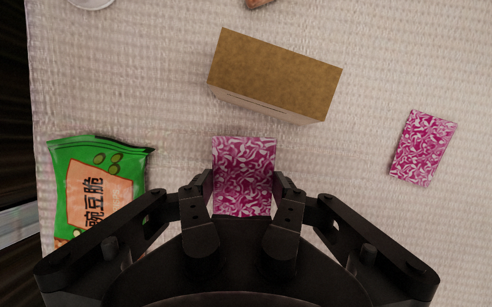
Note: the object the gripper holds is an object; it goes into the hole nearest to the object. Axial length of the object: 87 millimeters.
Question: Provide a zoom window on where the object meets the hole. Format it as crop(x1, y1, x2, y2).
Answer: crop(90, 40, 300, 250)
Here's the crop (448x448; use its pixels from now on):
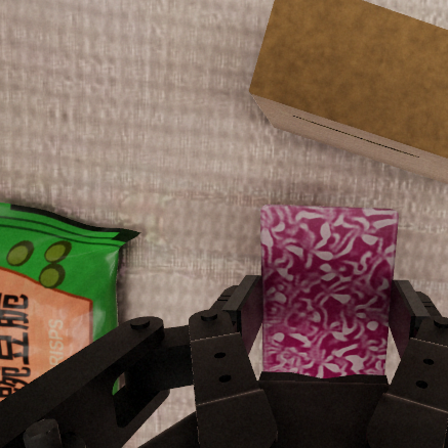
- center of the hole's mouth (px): (356, 136)
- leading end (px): (329, 206)
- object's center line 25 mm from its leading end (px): (327, 264)
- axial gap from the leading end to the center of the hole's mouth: 32.4 mm
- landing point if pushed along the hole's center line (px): (354, 129)
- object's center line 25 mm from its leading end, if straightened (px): (311, 263)

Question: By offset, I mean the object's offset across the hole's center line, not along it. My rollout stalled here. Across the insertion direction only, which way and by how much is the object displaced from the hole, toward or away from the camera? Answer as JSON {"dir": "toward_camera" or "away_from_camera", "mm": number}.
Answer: {"dir": "toward_camera", "mm": 12.7}

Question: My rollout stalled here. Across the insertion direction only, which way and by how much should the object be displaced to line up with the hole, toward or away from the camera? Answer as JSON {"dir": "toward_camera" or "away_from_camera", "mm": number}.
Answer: {"dir": "away_from_camera", "mm": 12.7}

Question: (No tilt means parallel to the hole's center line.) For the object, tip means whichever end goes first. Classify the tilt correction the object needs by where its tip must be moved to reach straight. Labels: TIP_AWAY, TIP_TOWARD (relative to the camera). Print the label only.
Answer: TIP_AWAY

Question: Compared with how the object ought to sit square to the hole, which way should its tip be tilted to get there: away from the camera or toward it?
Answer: Away from the camera
